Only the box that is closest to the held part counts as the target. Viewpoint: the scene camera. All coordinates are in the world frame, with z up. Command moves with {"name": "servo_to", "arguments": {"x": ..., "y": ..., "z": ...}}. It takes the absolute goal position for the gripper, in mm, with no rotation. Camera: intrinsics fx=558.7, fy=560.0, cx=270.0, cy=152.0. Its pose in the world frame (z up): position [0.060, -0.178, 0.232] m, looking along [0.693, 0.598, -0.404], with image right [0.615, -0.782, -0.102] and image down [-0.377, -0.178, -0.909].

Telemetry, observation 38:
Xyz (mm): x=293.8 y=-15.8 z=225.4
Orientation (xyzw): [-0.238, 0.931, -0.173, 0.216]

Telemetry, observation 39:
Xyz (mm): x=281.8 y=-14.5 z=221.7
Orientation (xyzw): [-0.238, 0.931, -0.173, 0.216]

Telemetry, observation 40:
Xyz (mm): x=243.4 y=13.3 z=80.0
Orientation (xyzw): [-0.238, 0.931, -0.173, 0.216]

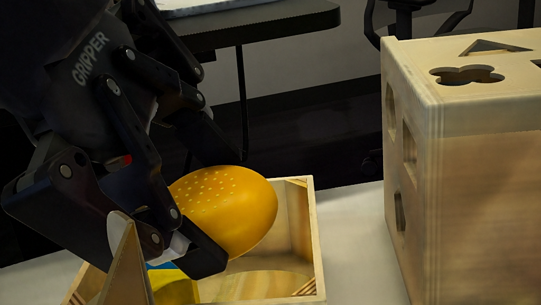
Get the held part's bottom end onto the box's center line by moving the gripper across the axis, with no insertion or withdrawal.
{"name": "servo_to", "arguments": {"x": 247.4, "y": 28.6, "z": 80.0}}

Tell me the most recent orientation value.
[-0.238, 0.931, -0.173, 0.216]

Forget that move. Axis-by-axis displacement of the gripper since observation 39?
x=-38.4 y=27.8 z=-141.7

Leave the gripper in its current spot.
{"name": "servo_to", "arguments": {"x": 243.4, "y": 13.3, "z": 80.0}}
